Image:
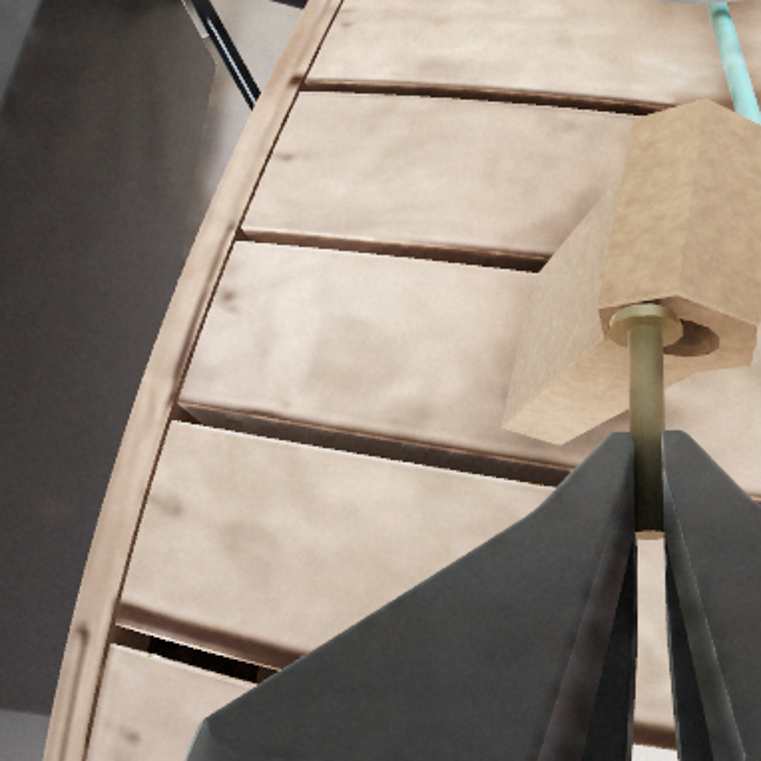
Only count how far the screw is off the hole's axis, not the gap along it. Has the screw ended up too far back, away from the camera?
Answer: No
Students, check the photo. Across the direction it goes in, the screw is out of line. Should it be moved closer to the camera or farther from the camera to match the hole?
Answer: Farther
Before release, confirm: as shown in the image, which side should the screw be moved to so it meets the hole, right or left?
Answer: Right
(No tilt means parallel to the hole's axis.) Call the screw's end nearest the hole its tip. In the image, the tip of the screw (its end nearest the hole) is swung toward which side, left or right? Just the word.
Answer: left
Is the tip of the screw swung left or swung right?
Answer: It's swung left.
